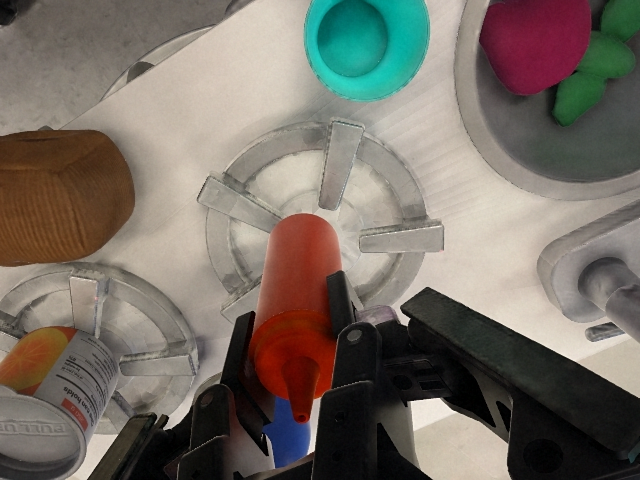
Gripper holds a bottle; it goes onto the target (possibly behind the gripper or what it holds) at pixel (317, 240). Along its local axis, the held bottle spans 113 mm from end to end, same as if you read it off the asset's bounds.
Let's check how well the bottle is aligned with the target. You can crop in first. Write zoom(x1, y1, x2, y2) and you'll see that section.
zoom(130, 70, 500, 440)
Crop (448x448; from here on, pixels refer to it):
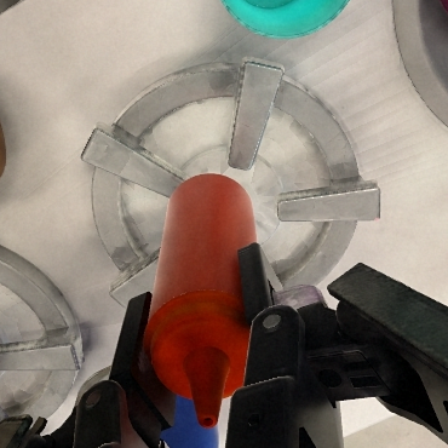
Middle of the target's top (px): (226, 206)
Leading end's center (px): (210, 212)
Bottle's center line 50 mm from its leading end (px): (209, 276)
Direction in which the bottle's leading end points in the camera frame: [-0.03, -0.42, 0.91]
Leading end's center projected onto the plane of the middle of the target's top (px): (210, 183)
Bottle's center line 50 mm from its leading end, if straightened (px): (208, 273)

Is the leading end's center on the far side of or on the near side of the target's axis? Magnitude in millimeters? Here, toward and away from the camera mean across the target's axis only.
Near side, 12.3 mm

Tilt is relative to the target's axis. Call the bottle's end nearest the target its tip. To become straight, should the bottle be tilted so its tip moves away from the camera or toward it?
It should be tilted so its tip moves away from the camera.

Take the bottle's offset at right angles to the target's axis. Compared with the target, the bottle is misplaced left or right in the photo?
Left

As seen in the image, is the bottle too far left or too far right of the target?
Too far left
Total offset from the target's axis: 14.4 mm
